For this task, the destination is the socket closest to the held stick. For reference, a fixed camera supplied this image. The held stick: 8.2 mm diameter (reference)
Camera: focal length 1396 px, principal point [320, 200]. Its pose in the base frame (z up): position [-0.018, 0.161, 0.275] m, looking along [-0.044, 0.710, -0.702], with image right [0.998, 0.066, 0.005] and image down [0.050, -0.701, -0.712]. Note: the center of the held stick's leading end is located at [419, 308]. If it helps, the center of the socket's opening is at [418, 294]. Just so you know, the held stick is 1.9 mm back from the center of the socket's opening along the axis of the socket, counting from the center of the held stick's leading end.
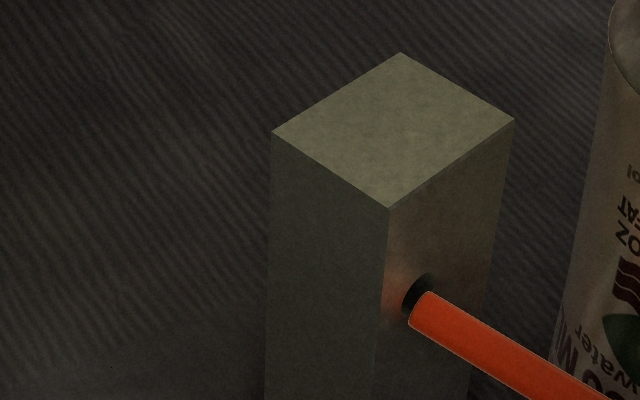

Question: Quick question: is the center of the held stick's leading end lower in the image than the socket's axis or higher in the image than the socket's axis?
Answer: Lower
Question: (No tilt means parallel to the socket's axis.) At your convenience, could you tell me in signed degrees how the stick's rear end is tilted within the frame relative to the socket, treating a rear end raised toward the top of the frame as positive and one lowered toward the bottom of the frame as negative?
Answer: +4°
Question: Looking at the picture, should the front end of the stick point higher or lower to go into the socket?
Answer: higher
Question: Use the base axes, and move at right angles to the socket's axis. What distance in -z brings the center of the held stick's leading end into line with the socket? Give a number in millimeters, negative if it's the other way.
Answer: -1.3
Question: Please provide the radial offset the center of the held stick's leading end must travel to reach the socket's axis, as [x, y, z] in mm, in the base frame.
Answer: [1.1, 1.3, 1.3]
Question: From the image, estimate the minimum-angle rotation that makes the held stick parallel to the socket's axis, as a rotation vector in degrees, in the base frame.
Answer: [-3, -4, -8]
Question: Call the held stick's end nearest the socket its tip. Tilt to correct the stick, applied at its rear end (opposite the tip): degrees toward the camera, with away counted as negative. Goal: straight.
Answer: 8°
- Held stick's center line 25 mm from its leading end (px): [525, 372]
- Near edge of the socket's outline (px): [409, 288]
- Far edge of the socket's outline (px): [426, 300]
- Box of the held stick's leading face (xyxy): [407, 290, 430, 325]
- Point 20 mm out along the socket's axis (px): [495, 348]
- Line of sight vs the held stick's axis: 75°
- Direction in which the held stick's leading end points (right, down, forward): [-0.81, -0.47, 0.36]
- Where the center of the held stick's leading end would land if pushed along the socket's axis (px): [412, 303]
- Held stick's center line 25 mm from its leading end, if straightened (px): [517, 376]
